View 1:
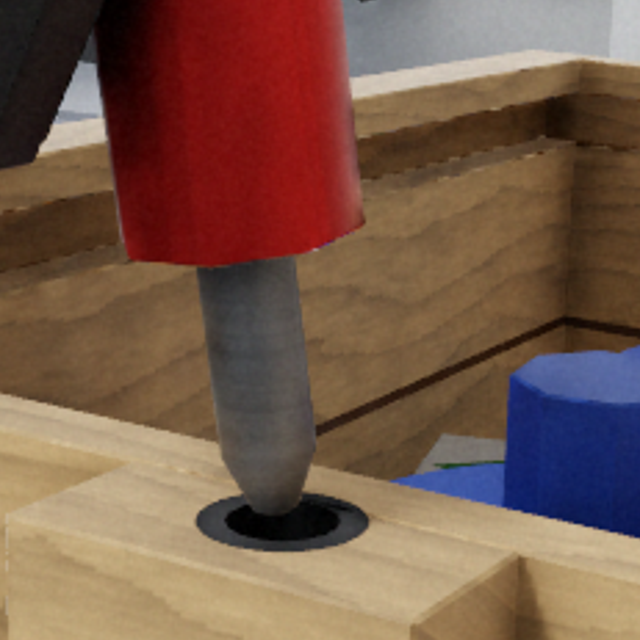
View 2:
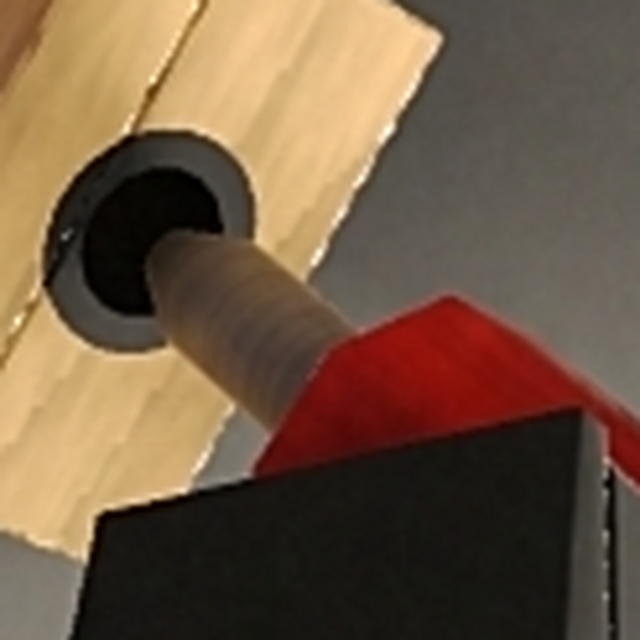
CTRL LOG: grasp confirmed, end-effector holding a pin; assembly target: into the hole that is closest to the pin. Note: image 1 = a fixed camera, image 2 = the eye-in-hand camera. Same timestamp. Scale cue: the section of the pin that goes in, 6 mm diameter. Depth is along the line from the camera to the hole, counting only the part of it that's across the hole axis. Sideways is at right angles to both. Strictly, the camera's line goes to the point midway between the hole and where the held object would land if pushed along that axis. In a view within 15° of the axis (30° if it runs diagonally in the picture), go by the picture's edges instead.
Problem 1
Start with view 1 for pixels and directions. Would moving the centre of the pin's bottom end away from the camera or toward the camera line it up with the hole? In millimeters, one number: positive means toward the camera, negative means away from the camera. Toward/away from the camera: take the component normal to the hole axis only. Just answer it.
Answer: -0.4
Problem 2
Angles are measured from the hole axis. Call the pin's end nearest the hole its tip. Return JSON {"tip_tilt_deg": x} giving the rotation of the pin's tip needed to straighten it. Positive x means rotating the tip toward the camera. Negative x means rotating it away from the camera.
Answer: {"tip_tilt_deg": 2}
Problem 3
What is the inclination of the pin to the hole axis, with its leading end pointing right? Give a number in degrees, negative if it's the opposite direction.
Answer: +8
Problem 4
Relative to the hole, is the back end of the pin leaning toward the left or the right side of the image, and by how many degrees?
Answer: Toward the left side, 8 degrees
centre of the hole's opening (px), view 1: (282, 520)
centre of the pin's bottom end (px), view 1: (275, 508)
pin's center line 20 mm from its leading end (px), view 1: (238, 202)
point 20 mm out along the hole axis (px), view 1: (289, 212)
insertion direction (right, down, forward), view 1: [-0.05, 0.97, 0.24]
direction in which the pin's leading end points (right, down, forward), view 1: [0.08, 0.95, 0.29]
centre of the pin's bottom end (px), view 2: (170, 256)
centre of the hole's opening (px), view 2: (152, 242)
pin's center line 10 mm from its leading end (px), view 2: (290, 360)
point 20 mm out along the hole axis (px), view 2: (391, 408)
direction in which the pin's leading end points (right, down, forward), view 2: [-0.64, -0.46, 0.62]
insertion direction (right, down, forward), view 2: [-0.62, -0.35, 0.70]
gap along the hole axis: 0.9 mm
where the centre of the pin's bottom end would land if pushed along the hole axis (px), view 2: (160, 249)
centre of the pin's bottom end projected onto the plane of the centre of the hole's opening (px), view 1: (275, 522)
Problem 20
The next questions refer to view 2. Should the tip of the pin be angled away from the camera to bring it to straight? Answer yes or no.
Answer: yes
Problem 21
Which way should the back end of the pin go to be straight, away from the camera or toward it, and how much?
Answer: Toward the camera, 7 degrees.
